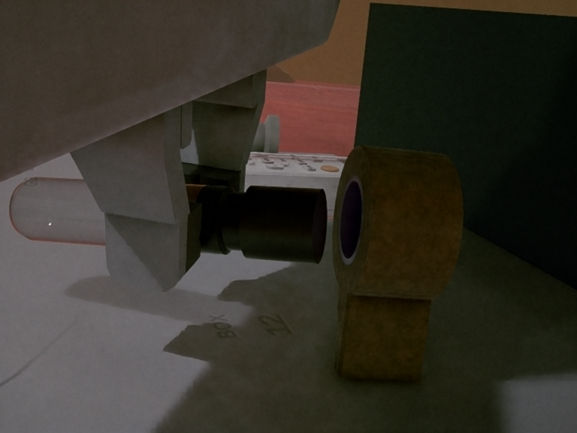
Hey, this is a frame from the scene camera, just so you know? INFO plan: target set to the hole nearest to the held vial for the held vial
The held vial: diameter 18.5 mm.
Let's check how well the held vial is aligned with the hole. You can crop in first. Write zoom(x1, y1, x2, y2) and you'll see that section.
zoom(150, 100, 400, 350)
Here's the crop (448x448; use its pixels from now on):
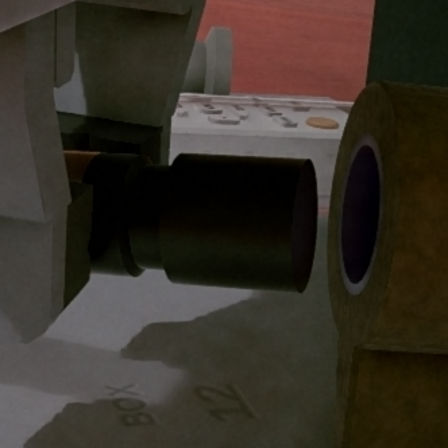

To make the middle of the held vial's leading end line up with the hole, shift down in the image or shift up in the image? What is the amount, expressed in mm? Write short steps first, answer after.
Leading end at (305, 226), hole at (359, 214)
Gap along the axis ≈ 7.6 mm
Pushed straight in, it lands at (358, 230)
Its miss has a component of 16.1 px down in the image
Scale that way ≈ 7.2 px/mm
Offset = 16.1 / 7.2 = 2.2 mm
Answer: Up, 2.2 mm

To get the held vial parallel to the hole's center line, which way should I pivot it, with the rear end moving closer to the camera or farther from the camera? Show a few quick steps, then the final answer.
If it were straight, the held vial would be seen about 78° from end-on
It's seen about 101° from end-on
Its rear end leans 101 - 78 = 23° farther from the camera, so its leading end points closer to the camera
Answer: Closer

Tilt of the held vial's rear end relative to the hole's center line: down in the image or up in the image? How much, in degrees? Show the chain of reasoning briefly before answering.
Leading end at (305, 226)
20 mm back along its center line: (166, 217)
If it were straight, that would be at (160, 213)
The difference has a component of 3.5 px down in the image
At about 7.23 px/mm, that's 3.5 / 7.23 = 0.5 mm
Its rear end leans asin(0.5 / 20) = 1° that way, so its leading end points up in the image
Answer: Down, 1°
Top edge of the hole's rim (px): (365, 144)
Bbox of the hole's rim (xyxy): [341, 144, 379, 284]
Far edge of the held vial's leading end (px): (317, 225)
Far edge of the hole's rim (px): (342, 213)
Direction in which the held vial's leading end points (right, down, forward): [0.97, 0.06, -0.24]
